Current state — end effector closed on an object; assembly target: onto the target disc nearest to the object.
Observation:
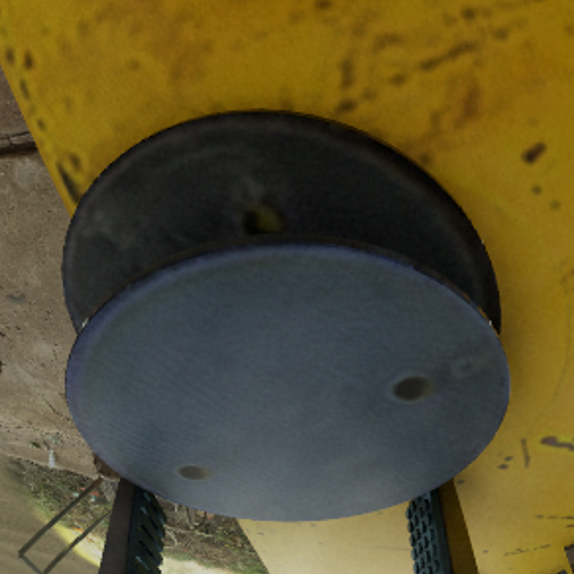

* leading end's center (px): (287, 427)
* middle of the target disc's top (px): (266, 343)
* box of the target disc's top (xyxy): [61, 110, 502, 470]
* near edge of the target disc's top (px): (314, 116)
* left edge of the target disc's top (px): (62, 298)
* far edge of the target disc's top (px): (242, 461)
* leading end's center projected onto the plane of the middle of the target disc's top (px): (295, 392)
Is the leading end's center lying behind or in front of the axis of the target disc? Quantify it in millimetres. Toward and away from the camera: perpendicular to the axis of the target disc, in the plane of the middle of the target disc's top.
behind, 11.9 mm
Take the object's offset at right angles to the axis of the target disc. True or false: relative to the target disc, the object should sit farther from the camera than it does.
False
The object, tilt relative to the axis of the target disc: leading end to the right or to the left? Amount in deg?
left, 10°
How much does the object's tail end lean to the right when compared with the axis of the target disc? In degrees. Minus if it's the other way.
10
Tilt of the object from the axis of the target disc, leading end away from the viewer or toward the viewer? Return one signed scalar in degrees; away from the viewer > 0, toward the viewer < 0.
-1
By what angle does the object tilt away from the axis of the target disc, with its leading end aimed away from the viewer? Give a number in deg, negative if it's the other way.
-1
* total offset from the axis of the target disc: 14.3 mm
